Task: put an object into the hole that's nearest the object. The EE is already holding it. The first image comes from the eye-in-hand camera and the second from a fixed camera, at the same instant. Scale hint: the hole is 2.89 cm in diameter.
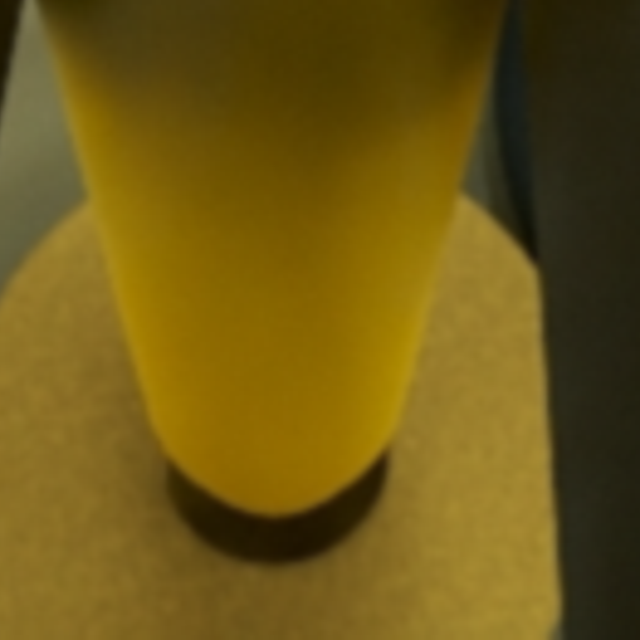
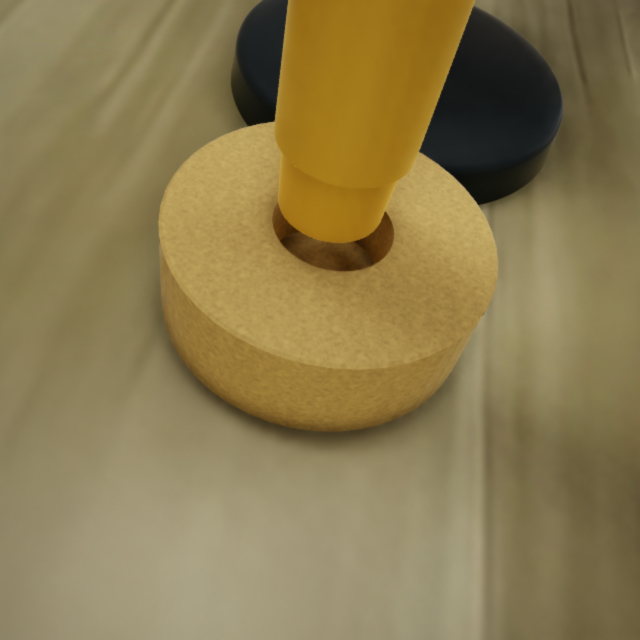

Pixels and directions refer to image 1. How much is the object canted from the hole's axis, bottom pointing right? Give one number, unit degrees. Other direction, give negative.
0

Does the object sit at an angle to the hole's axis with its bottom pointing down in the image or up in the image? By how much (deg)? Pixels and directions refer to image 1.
0 deg

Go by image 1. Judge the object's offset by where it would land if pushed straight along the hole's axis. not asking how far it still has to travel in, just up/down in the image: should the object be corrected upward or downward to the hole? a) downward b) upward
a
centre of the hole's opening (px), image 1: (275, 440)
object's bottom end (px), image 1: (276, 412)
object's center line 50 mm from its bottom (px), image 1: (275, 291)
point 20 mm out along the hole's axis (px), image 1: (273, 398)
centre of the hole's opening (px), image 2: (333, 224)
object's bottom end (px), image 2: (330, 206)
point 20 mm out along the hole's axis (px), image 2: (350, 156)
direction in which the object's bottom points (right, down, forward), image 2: [-0.16, 0.61, 0.78]
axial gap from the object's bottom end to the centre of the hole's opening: 4.0 mm
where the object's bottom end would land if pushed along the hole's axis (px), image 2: (327, 218)
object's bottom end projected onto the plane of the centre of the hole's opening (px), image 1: (276, 420)

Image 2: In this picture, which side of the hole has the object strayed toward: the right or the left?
It has strayed toward the left.
